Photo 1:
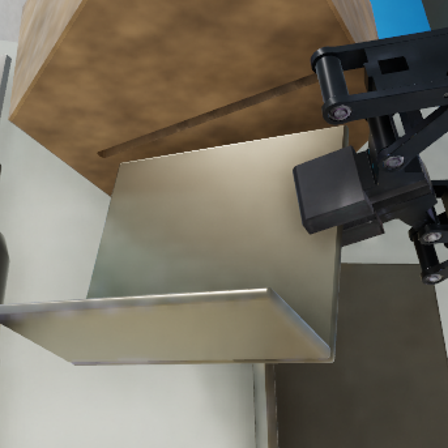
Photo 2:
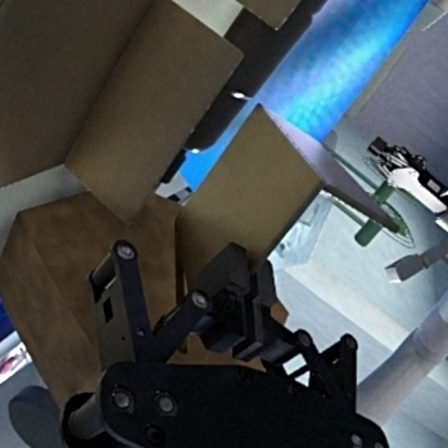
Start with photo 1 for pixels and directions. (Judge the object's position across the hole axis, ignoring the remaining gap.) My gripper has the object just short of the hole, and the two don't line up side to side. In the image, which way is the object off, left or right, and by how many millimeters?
Right, 6.6 mm
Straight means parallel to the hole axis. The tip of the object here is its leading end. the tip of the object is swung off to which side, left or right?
right
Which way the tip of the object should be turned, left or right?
It should be turned to the left.
